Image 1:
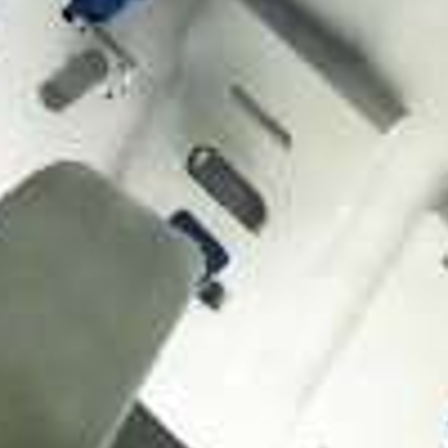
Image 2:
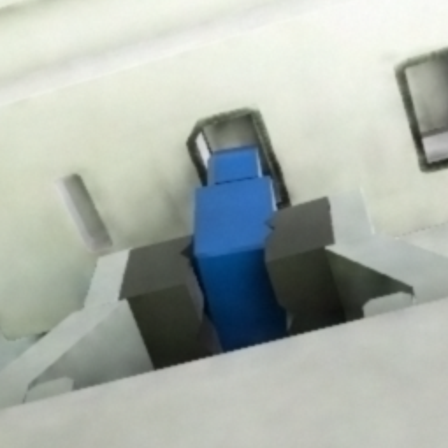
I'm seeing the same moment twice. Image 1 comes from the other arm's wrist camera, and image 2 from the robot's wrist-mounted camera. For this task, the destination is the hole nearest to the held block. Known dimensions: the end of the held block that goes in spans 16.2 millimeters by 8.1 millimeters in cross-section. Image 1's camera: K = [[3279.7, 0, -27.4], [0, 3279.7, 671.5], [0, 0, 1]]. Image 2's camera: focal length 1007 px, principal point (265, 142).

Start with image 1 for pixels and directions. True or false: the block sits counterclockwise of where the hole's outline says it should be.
False.

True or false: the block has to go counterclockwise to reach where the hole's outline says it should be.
True.

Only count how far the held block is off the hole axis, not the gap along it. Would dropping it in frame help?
No

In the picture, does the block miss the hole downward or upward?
It misses downward in the picture.
